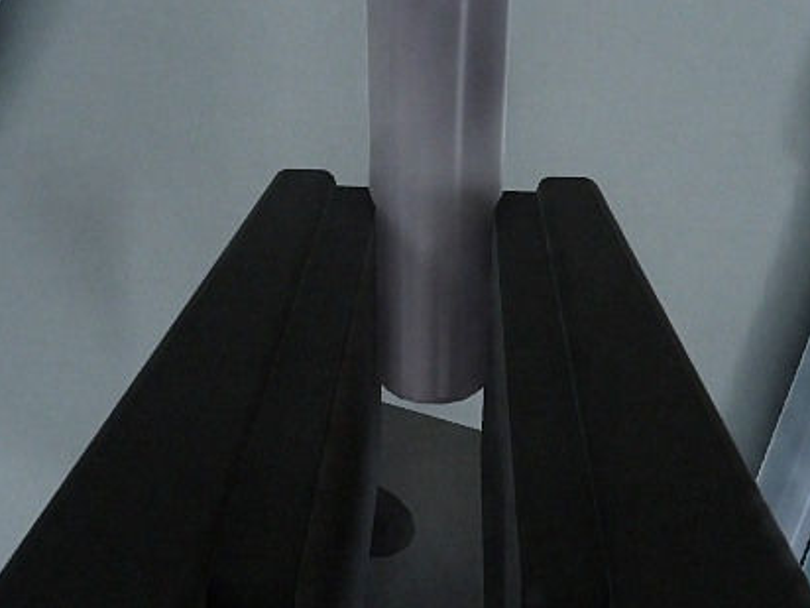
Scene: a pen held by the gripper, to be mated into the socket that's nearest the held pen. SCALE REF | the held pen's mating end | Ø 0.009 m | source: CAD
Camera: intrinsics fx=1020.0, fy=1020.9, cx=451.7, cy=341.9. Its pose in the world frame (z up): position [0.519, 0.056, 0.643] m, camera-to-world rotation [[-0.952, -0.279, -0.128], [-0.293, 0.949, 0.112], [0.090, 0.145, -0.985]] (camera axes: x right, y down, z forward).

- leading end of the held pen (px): (433, 381)
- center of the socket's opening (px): (353, 514)
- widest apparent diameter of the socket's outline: 131 px
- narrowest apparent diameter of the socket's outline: 76 px
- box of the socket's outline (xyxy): [289, 475, 416, 558]
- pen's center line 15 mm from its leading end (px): (435, 181)
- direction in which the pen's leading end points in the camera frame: [-0.02, 0.91, 0.42]
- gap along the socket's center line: 13 mm
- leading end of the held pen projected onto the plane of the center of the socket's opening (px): (382, 522)
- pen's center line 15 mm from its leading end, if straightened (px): (499, 193)
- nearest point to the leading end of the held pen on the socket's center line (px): (401, 372)
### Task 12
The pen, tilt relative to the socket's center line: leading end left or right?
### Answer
right
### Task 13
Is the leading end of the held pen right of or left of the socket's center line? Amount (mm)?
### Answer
2 mm right
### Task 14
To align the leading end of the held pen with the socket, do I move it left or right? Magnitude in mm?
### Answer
2 mm left
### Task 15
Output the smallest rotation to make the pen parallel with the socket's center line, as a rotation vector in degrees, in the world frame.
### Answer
[-1, -5, -16]
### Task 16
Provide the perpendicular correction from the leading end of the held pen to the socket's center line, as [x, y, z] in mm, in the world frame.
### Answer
[2.4, 0.0, 0.0]
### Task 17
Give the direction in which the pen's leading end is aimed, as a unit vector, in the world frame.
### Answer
[-0.29, 0.91, -0.28]
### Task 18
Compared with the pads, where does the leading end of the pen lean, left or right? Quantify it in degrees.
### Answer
0°
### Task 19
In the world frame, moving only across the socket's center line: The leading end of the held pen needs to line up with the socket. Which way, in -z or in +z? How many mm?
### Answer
0 mm
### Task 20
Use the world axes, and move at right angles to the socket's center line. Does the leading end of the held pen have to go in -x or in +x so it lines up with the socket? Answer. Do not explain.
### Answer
+x
